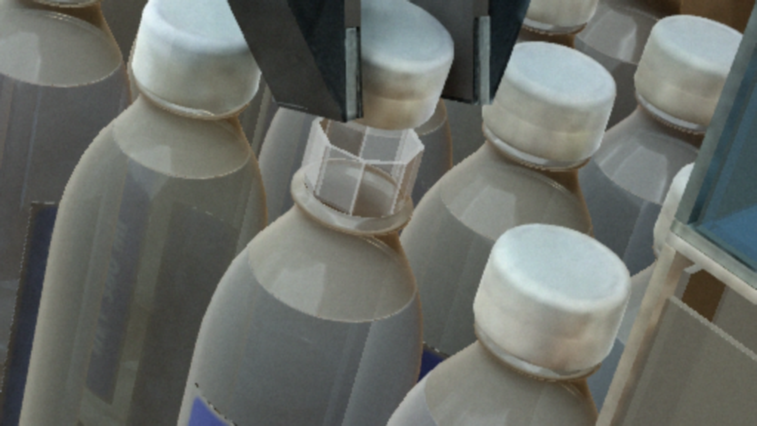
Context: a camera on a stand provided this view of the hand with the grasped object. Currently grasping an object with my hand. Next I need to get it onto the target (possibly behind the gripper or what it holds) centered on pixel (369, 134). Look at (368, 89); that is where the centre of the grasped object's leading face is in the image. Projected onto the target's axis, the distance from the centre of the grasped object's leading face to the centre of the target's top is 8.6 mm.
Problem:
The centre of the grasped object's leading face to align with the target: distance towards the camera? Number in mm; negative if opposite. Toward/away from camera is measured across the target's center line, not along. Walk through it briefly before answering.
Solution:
Leading end at (368, 89), target at (369, 134)
Gap along the axis ≈ 8.6 mm
Pushed straight on, it lands at (360, 120)
Its miss has a component of 11.1 px farther from the camera
Scale that way ≈ 2.06 px/mm
Offset = 11.1 / 2.06 = 5.4 mm
Answer: 5.4
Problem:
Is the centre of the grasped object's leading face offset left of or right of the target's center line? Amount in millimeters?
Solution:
2.8 mm left
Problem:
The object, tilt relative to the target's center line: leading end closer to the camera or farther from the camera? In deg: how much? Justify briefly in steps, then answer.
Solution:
Leading end at (368, 89)
10 mm back along its center line: (381, 54)
If it were straight, that would be at (378, 52)
The difference has a component of 1.0 px closer to the camera
At about 1.95 px/mm, that's 1.0 / 1.95 = 0.5 mm
Its tail end leans asin(0.5 / 10) = 3° that way, so its leading end points farther from the camera
Answer: 3 degrees farther
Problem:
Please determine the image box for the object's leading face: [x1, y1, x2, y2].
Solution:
[302, 49, 434, 131]
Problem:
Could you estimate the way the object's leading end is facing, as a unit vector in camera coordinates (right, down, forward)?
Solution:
[-0.30, 0.77, 0.56]
